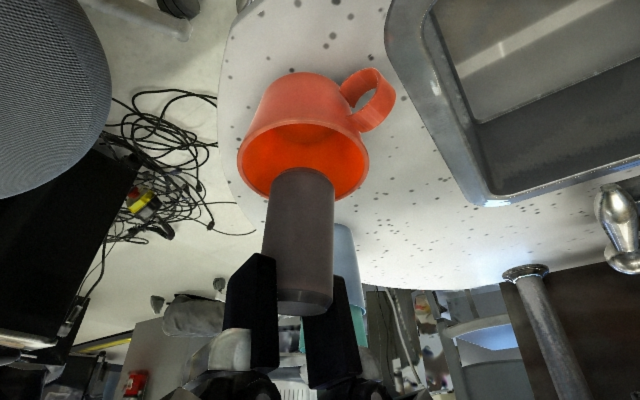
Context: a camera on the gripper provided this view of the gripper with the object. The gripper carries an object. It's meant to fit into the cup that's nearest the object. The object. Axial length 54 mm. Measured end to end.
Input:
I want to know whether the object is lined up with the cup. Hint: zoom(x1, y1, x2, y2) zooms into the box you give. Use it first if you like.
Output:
zoom(170, 60, 480, 370)
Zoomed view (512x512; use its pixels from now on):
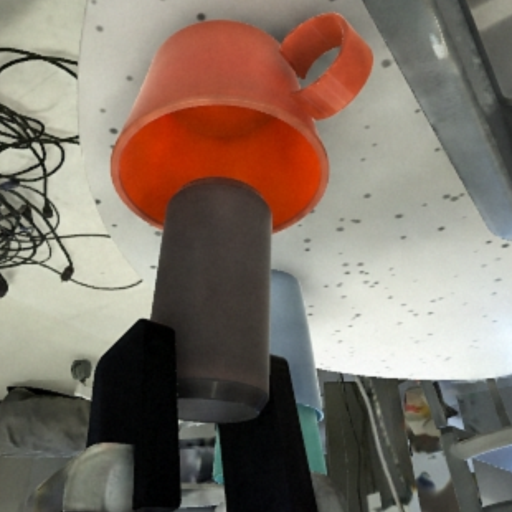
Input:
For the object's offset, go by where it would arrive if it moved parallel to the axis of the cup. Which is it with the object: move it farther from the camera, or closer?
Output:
Move it closer to the camera, 2.4 mm.
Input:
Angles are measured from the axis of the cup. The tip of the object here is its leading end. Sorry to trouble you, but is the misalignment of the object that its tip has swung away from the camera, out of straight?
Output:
No
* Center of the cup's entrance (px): [220, 182]
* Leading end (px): [220, 203]
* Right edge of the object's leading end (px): [266, 206]
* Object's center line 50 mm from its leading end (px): [205, 393]
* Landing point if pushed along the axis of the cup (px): [220, 188]
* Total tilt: 5 deg
